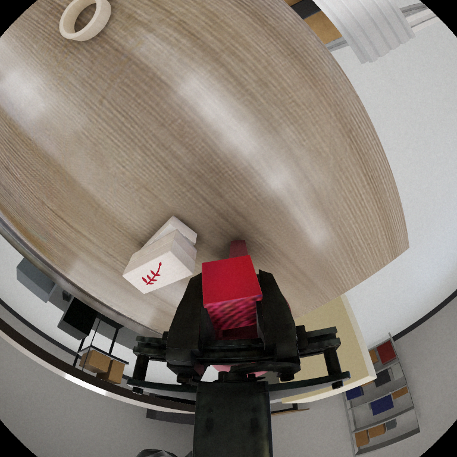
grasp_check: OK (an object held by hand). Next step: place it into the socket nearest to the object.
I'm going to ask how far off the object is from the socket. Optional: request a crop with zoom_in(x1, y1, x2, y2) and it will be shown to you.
zoom_in(180, 280, 280, 380)
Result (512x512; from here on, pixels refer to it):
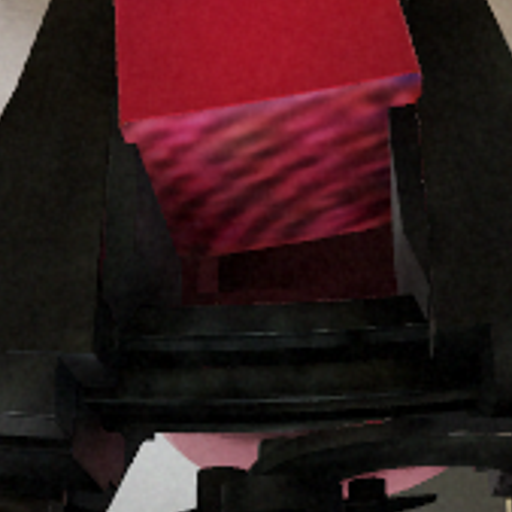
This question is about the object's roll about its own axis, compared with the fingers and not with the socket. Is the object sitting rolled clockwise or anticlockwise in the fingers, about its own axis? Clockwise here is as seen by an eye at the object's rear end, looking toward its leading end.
anticlockwise
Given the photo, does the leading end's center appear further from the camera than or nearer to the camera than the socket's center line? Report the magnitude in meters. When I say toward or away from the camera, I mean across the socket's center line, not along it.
0.0005 m nearer
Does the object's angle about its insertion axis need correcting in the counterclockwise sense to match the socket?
No.
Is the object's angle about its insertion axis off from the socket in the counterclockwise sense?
Yes.
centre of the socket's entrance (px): (312, 184)
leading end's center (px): (277, 140)
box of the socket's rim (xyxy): [197, 84, 435, 292]
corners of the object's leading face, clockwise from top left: (154, 66), (369, 29), (420, 219), (171, 262)
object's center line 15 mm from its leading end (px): (265, 65)
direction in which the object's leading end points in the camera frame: [0.11, 0.83, 0.55]
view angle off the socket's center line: 30 degrees
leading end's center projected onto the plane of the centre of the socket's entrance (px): (286, 191)
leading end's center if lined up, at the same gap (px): (306, 132)
